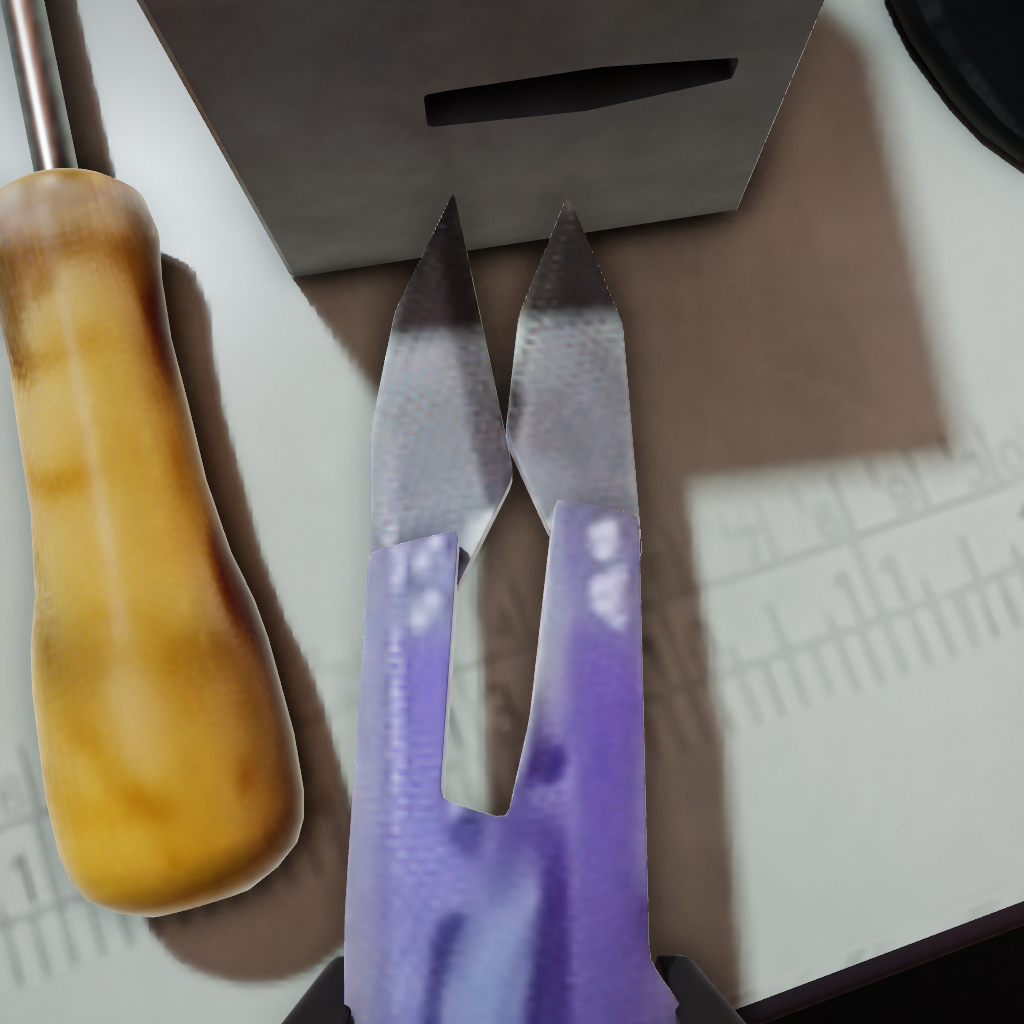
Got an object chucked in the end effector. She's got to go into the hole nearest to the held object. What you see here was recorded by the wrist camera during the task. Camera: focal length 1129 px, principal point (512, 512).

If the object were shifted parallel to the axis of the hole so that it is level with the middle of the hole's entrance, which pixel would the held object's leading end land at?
(504, 166)

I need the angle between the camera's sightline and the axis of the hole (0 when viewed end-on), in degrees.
60.9°

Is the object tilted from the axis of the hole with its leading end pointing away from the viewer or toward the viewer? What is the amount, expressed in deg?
Away, 9.9°

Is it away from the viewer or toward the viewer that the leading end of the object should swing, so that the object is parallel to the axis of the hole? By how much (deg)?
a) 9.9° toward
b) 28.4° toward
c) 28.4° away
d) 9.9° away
a

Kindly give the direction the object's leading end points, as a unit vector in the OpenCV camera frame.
[0.02, -0.95, 0.32]

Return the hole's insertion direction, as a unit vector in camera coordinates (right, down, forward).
[-0.15, -0.97, 0.17]

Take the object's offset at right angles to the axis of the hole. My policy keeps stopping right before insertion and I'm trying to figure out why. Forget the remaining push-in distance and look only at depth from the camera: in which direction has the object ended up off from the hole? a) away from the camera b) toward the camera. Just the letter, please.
a

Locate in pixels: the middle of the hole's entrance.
(581, 91)

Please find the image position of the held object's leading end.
(509, 197)

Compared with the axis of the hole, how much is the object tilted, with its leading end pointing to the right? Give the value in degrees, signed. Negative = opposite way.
8.7
